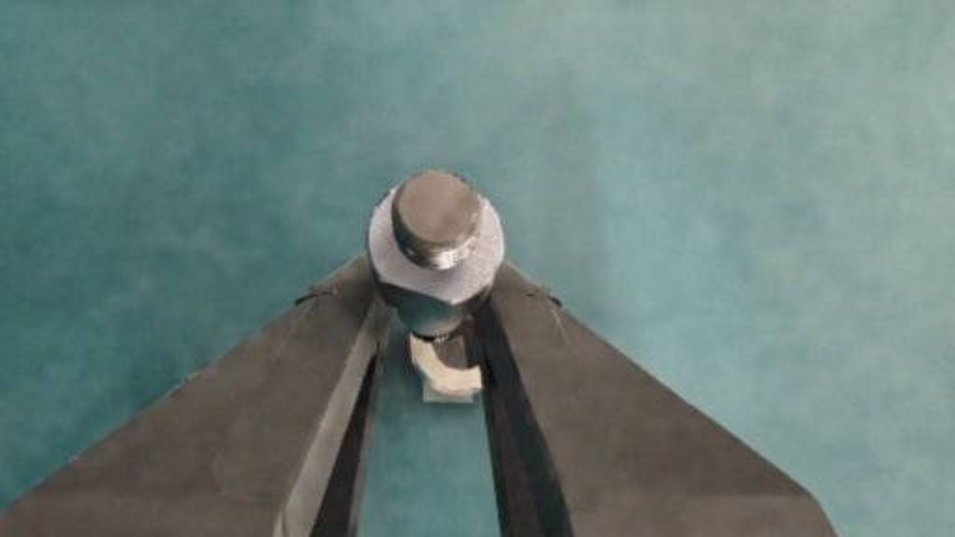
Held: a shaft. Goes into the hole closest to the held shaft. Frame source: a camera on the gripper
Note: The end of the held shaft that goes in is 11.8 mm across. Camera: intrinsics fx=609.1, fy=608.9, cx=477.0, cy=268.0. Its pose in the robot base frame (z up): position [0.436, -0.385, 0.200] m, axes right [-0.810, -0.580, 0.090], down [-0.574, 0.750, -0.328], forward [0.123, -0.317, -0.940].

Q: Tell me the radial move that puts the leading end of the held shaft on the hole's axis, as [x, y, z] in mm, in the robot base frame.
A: [-7.6, -2.6, 0.0]

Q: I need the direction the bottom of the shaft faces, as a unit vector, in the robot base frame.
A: [0.02, -0.04, -1.00]

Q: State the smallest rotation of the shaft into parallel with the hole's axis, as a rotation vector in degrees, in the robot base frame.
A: [2, 1, 0]

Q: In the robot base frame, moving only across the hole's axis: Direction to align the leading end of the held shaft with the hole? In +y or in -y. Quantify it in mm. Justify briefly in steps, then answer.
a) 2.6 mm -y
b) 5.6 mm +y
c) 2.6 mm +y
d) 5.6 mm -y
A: Move right ≈ 7.7 mm, along [-0.81, -0.58, 0.00]
Move down in the image ≈ 2.3 mm, along [-0.58, 0.81, 0.00]
y: 7.7 × -0.58 + 2.3 × 0.81 = -2.6 mm
So: a

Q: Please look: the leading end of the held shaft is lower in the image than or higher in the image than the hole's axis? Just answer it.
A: higher

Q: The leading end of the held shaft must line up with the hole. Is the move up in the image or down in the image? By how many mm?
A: down, 2.3 mm

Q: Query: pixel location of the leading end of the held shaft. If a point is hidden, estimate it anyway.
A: (431, 320)

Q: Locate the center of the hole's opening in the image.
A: (462, 338)

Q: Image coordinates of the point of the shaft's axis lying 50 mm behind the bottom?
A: (435, 251)

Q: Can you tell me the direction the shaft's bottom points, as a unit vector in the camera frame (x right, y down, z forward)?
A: [-0.08, 0.29, 0.95]

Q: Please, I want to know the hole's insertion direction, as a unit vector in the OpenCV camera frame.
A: [-0.09, 0.33, 0.94]

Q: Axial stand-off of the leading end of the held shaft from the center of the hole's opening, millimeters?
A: Unclear from nearly end-on: roughly 0 to 14 mm. A side view would settle it.

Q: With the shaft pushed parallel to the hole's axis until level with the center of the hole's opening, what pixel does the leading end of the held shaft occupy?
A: (430, 328)

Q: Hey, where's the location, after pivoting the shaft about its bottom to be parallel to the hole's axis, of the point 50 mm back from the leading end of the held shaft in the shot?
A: (437, 238)
